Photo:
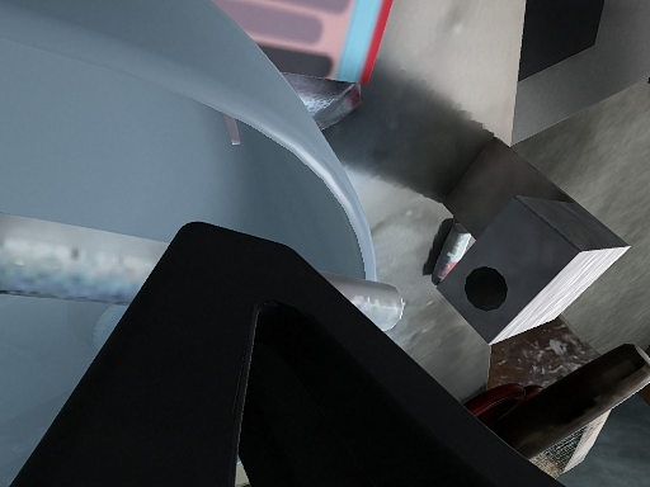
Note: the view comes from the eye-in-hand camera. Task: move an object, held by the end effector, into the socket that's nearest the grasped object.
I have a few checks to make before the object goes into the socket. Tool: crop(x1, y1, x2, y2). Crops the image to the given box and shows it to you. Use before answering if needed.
crop(310, 200, 530, 420)
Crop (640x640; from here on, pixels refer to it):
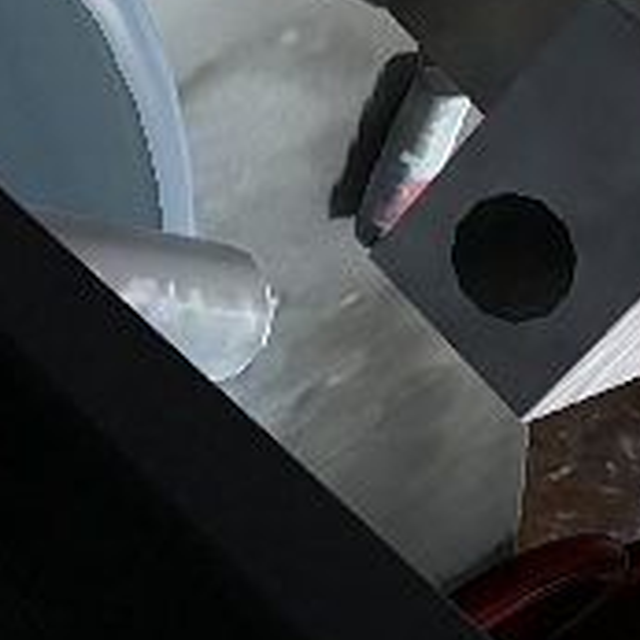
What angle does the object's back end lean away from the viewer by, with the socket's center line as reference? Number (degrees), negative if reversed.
6.7
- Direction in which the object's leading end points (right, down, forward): [0.78, 0.18, 0.59]
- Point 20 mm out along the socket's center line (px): (370, 286)
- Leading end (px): (235, 314)
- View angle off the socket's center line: 25.2°
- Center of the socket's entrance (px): (511, 257)
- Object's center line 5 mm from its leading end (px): (168, 304)
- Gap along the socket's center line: 0.0344 m
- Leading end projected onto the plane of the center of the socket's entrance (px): (511, 258)
